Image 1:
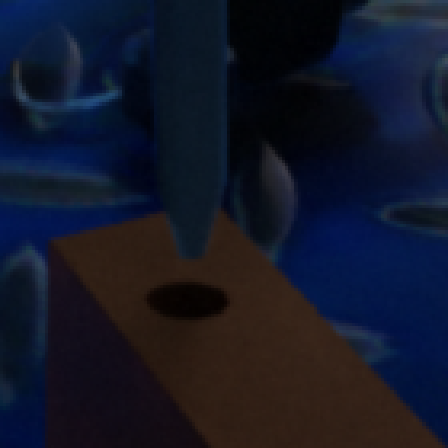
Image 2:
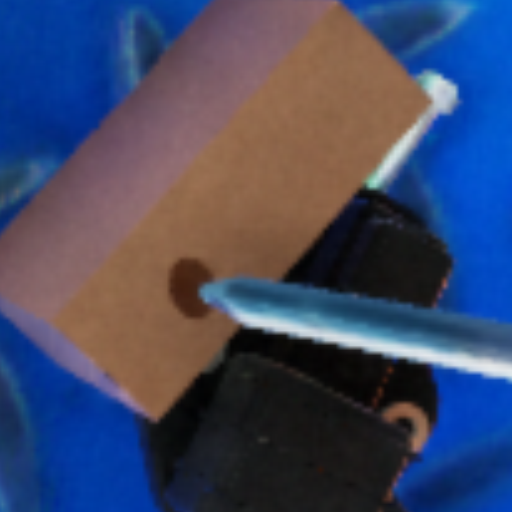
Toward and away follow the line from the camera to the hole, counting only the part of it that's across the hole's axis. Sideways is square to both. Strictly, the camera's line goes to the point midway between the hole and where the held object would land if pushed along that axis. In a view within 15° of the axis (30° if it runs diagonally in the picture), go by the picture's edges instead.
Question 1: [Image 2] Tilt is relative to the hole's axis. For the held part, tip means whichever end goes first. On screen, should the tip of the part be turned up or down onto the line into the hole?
up
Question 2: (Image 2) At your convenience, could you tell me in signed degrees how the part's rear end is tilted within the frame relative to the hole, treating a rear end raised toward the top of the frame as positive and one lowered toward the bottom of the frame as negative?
+4°
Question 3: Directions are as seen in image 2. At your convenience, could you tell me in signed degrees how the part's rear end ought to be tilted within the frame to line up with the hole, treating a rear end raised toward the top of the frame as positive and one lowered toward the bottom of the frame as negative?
-4°
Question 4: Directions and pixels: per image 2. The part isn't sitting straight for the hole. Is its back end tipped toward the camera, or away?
Away
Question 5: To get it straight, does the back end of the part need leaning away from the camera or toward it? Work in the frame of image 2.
Toward the camera
